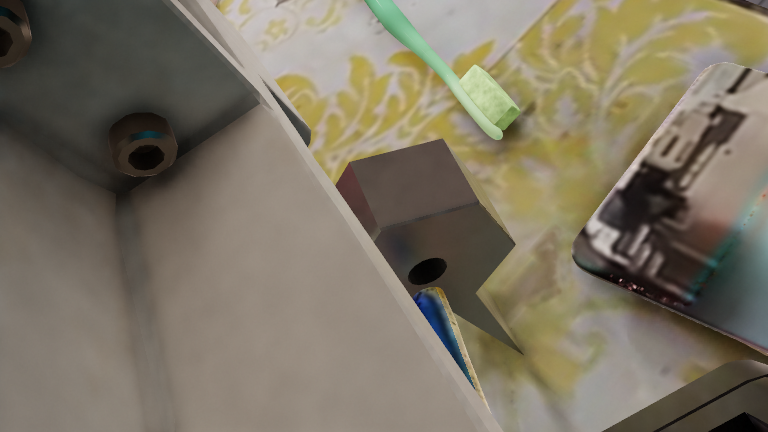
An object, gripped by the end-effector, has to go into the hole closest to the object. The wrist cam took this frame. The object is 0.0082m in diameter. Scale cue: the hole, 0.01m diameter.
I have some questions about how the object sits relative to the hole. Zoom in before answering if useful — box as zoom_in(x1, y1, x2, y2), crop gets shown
zoom_in(330, 230, 490, 390)
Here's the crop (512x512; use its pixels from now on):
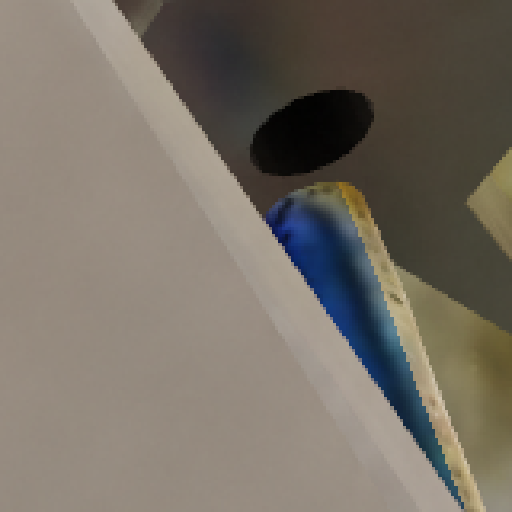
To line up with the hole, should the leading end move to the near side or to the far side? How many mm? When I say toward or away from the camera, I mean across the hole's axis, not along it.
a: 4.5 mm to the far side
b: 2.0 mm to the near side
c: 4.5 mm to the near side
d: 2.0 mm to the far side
b
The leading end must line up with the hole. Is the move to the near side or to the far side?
Near side
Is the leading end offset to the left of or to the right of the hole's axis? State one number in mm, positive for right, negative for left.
-2.6
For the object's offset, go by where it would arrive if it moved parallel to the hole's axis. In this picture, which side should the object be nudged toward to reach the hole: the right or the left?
It should be nudged toward the right.
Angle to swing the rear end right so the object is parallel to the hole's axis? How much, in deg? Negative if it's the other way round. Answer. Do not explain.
3
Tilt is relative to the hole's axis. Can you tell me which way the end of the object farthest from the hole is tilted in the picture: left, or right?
Left
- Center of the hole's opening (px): [312, 133]
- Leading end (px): [312, 214]
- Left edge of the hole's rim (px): [250, 162]
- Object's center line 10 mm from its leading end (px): [355, 327]
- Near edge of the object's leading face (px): [299, 188]
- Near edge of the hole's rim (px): [296, 99]
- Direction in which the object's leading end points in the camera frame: [-0.27, -0.74, 0.61]
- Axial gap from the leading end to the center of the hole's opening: 5.2 mm
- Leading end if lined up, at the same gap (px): [337, 187]
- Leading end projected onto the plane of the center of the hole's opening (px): [287, 160]
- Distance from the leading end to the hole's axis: 3.2 mm
